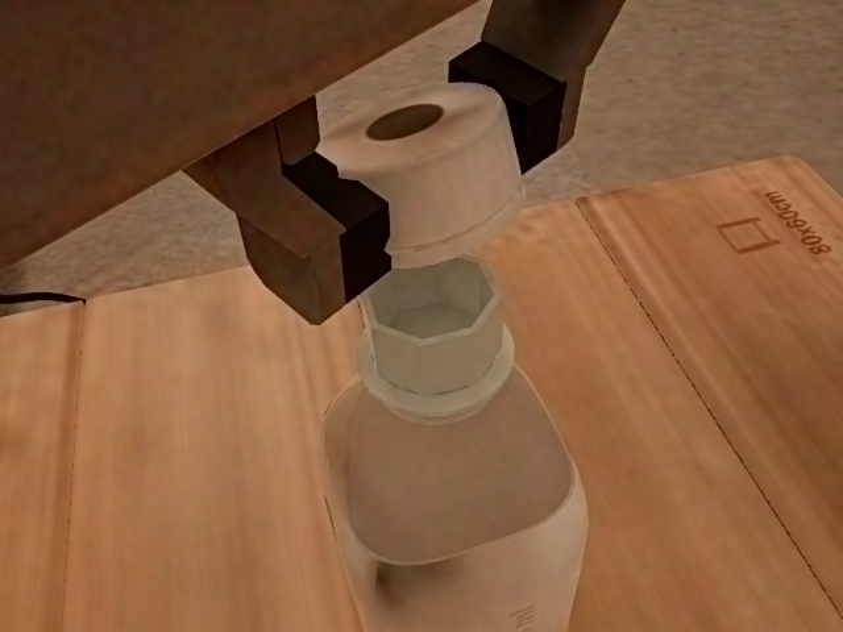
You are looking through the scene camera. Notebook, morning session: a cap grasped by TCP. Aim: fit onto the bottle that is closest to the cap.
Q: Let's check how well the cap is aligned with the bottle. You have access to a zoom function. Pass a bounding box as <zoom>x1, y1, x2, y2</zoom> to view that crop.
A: <zoom>280, 90, 640, 450</zoom>
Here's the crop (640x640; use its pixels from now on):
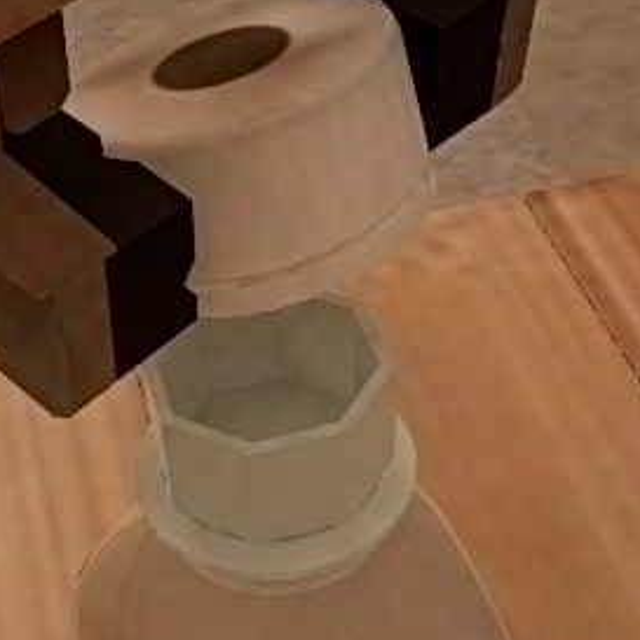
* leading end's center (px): (272, 225)
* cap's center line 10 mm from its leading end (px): (243, 131)
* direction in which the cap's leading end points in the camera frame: [0.27, 0.79, 0.55]
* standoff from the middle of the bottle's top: 16.3 mm
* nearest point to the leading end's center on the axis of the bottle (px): (254, 235)
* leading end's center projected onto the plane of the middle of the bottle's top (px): (282, 350)
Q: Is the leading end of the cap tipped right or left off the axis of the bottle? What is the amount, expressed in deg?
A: right, 12°
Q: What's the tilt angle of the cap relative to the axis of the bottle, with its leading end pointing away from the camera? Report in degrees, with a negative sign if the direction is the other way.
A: -11
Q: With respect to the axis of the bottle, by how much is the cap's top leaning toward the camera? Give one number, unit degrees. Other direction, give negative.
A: -11
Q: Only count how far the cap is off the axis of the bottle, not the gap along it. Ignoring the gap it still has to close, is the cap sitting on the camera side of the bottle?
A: No
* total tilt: 16°
